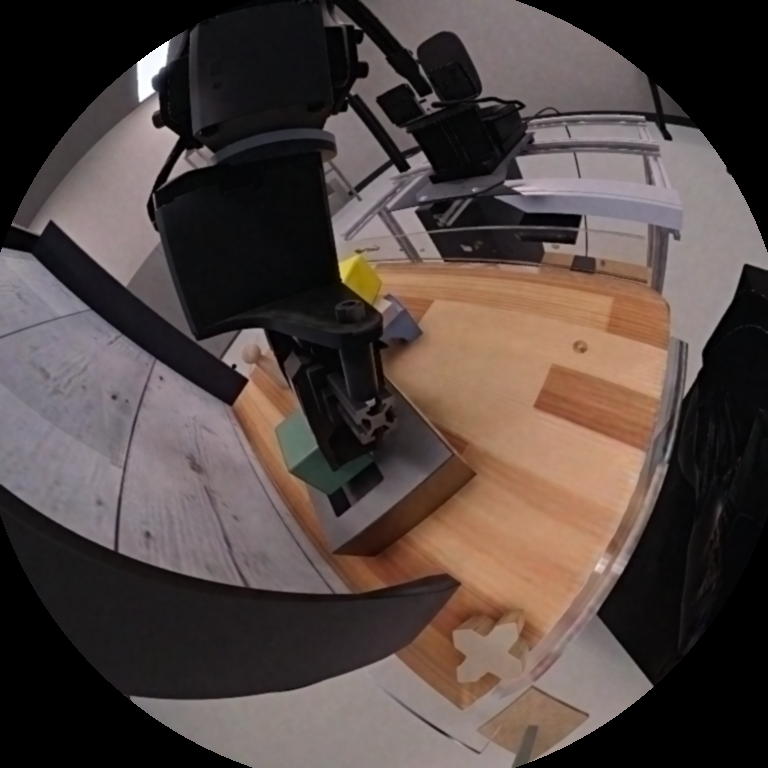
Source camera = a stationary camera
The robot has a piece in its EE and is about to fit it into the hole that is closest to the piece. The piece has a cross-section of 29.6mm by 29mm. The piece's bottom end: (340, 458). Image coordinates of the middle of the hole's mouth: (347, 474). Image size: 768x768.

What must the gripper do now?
Swing the piece's tail end 8° toward the bottom of the picture and 4° to the far side, pivoting on its leading end. Turn it 3° clockwise, as seen from its tail end. Move the piece 6 mm toward the bottom of the picture and 7 mm to the near side. Then slide it straight in.

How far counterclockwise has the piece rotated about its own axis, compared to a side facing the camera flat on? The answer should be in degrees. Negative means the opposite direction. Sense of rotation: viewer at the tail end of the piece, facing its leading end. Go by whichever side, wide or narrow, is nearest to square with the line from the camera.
-17

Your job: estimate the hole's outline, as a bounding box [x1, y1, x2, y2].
[316, 433, 384, 518]

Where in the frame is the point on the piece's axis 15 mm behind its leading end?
(323, 444)

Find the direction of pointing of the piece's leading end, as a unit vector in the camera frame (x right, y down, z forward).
[0.43, 0.60, 0.68]

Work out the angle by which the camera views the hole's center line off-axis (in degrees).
43

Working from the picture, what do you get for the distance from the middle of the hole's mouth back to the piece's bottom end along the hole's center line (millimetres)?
2

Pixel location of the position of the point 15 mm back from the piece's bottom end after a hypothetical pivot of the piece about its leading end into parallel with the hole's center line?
(319, 447)

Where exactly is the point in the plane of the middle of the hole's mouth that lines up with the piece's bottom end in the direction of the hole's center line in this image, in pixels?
(343, 459)
